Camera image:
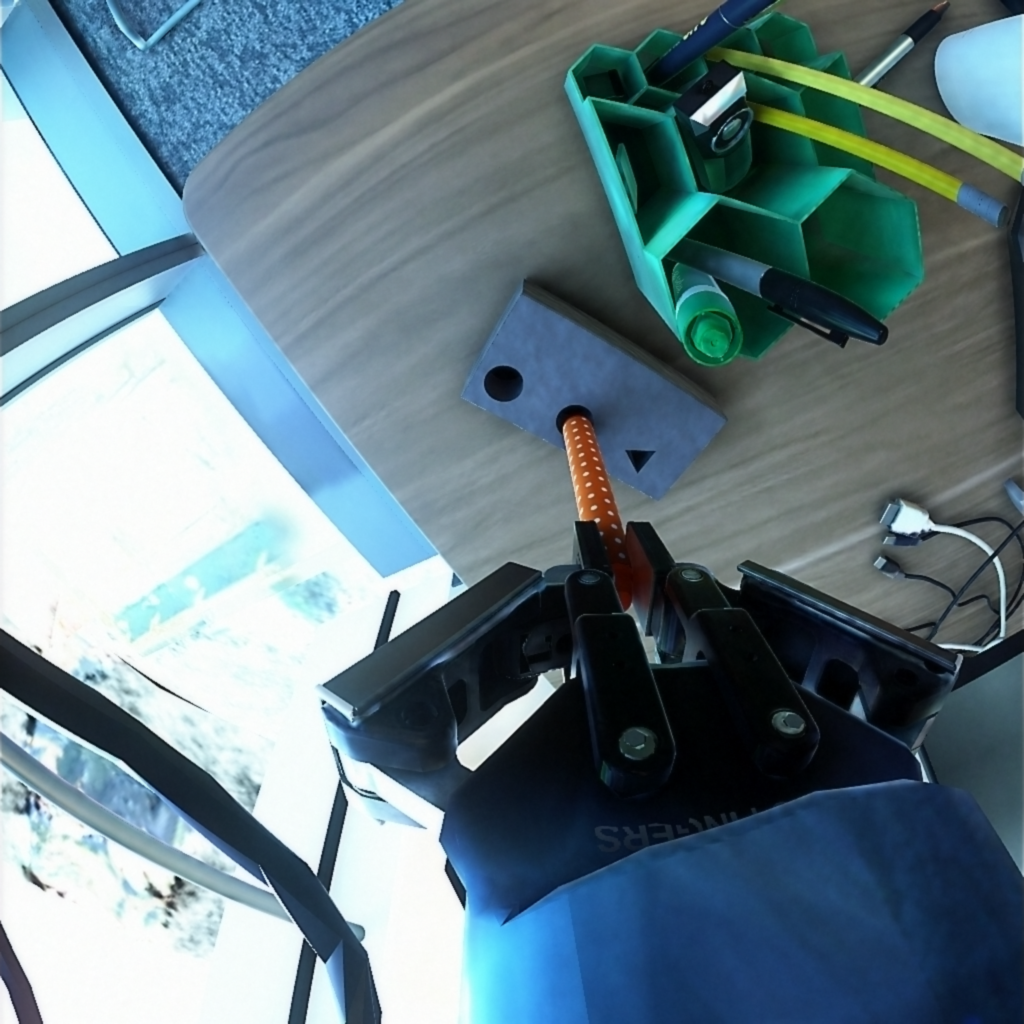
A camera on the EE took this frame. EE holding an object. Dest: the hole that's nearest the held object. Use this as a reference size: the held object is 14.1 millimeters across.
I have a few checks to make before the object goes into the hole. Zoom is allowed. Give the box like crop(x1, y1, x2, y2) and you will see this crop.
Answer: crop(520, 380, 630, 490)
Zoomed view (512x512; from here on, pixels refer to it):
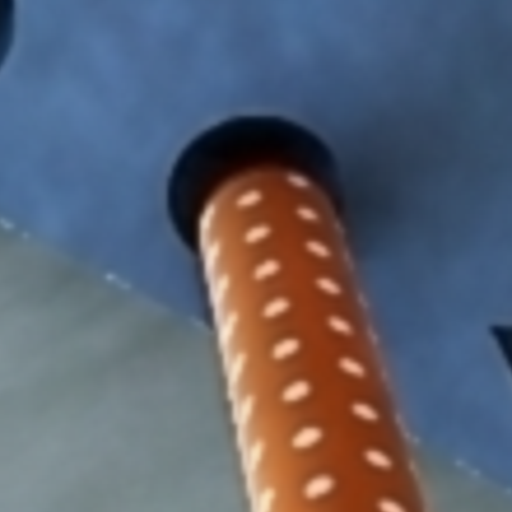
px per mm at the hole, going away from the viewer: 8.6
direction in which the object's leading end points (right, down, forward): [-0.01, -0.58, 0.82]
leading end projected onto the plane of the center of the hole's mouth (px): [265, 219]
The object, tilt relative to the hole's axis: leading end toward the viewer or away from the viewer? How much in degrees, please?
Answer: 1 degree away
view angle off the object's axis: 27 degrees
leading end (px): [266, 223]
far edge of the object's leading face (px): [274, 282]
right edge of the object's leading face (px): [333, 213]
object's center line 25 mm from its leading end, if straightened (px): [283, 347]
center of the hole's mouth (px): [255, 196]
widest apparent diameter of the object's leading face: 135 px
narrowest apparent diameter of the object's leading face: 120 px
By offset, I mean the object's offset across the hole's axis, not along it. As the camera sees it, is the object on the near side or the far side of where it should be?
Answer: the far side
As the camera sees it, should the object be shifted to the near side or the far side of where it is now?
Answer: the near side
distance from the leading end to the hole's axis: 2.9 mm
